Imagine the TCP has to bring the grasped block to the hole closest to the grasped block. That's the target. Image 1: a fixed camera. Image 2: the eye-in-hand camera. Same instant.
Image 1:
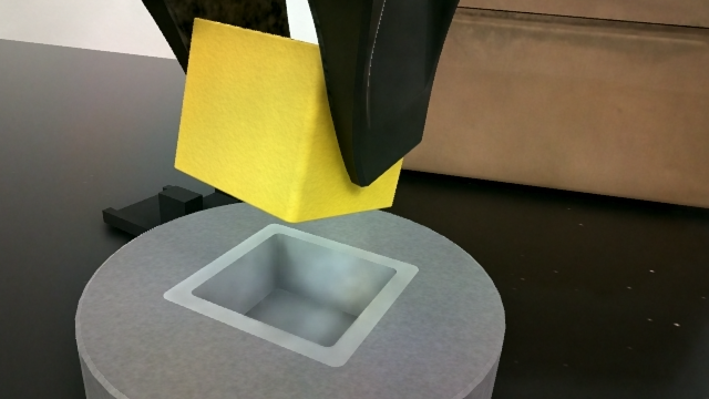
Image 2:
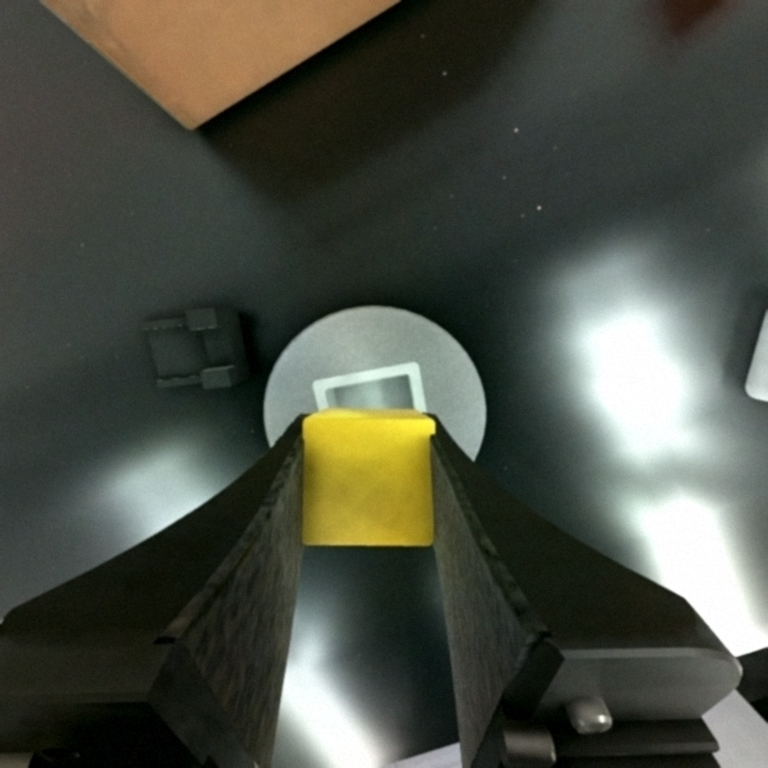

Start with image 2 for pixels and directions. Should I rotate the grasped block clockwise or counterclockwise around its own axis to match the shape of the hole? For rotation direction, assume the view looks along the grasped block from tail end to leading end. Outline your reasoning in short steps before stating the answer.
Across its leading end, its midline runs from (322, 454) to (419, 456)
Matched to the hole, that would run from (323, 464) to (418, 446)
So it's rolled about 12° clockwise
=> Counterclockwise
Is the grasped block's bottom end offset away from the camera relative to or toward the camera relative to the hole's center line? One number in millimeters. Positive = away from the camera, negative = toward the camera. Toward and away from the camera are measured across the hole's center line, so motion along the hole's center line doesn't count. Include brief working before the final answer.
Image 2: leading end at (370, 455), hole at (374, 420)
Image 1: leading end at (286, 187), hole at (299, 280)
Let g be the gap along the axis, d the offset away from image 2's camera, and s the offset to the right in image 2
s ≈ 0.0 mm
In image 2 it looks 12.8 mm out along the axis: 0.33 g + 0.95 d = 12.8
In image 1 it looks 20.1 mm out along the axis: 0.84 g - 0.36 d - 0.4 s = 20.1
Solving: g = 25.9 mm, d = 4.5 mm
=> 4.5
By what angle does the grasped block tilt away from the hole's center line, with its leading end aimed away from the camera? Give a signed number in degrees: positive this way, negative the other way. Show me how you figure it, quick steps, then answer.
If it were straight, the grasped block would be seen about 25° from end-on
It's seen about 13° from end-on
Its tail end leans 25 - 13 = 12° toward the camera, so its leading end points away from the camera
=> 12
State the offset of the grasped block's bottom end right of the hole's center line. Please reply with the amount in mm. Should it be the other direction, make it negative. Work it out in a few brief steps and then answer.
Leading end at (370, 455), hole at (374, 420)
Gap along the axis ≈ 25.9 mm
Pushed straight in, it lands at (373, 430)
Its miss has a component of 0.0 px left
Scale that way ≈ 2.25 px/mm
Offset = 0.0 / 2.25 = 0.0 mm
=> 0.0
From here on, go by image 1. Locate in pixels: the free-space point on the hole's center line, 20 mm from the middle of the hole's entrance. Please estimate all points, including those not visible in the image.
(301, 206)
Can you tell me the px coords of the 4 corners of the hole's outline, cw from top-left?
(187, 293), (277, 232), (398, 269), (330, 349)
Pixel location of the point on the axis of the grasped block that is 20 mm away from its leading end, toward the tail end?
(303, 97)
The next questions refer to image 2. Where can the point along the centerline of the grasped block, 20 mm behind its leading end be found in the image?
(369, 470)
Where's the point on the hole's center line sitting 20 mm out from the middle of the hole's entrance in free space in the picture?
(372, 437)
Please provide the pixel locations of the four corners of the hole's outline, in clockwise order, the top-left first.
(324, 389), (409, 373), (422, 450), (342, 464)
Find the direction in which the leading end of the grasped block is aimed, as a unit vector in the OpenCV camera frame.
[-0.02, 0.00, 1.00]
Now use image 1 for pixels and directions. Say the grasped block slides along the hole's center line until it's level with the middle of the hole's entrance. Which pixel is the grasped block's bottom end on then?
(284, 287)
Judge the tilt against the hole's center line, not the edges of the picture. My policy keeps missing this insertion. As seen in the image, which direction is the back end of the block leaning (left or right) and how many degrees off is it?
Right, 9 degrees
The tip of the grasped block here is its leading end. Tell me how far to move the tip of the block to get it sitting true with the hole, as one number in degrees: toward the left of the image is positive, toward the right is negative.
-9°
